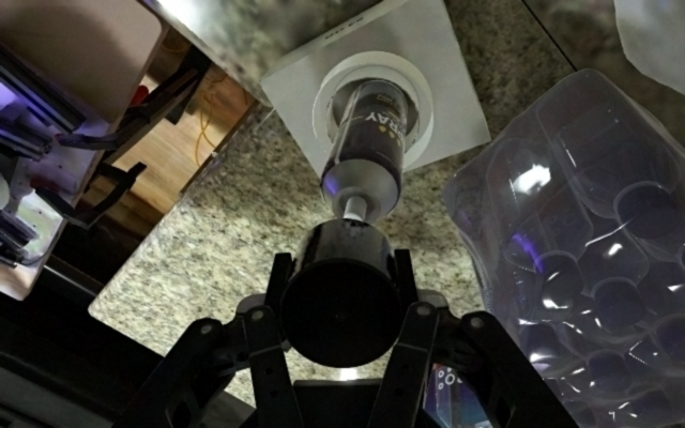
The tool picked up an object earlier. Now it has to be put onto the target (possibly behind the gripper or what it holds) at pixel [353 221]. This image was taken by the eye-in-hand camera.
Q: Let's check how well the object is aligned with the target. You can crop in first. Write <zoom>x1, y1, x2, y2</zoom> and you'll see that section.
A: <zoom>290, 180, 450, 340</zoom>
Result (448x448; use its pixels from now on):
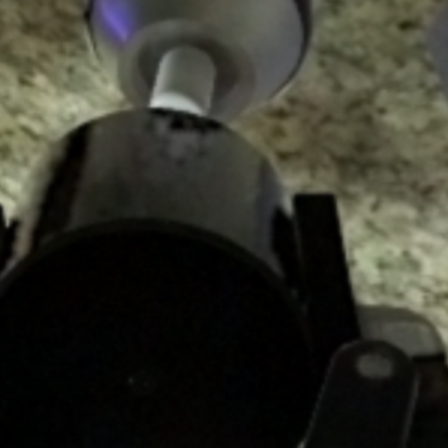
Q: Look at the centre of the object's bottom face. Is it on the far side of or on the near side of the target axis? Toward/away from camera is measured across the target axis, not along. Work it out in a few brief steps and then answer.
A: Leading end at (153, 240), target at (177, 117)
Gap along the axis ≈ 33.2 mm
Pushed straight on, it lands at (177, 127)
Its miss has a component of 9.3 px to the far side
Scale that way ≈ 3.74 px/mm
Offset = 9.3 / 3.74 = 2.5 mm
So: Far side
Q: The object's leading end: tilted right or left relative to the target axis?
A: Left
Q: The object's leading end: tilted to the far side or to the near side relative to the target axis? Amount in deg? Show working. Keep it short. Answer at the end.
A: Leading end at (153, 240)
30 mm back along its center line: (147, 322)
If it were straight, that would be at (125, 369)
The difference has a component of 41.4 px to the near side
At about 4.0 px/mm, that's 41.4 / 4.0 = 10.4 mm
Its tail end leans asin(10.4 / 30) = 20° that way, so its leading end points to the far side
So: 20° to the far side
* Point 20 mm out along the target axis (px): (163, 182)
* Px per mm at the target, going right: 4.9
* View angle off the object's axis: 26°
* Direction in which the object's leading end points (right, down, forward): [0.04, -0.32, 0.95]
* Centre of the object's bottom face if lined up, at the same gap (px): (152, 230)
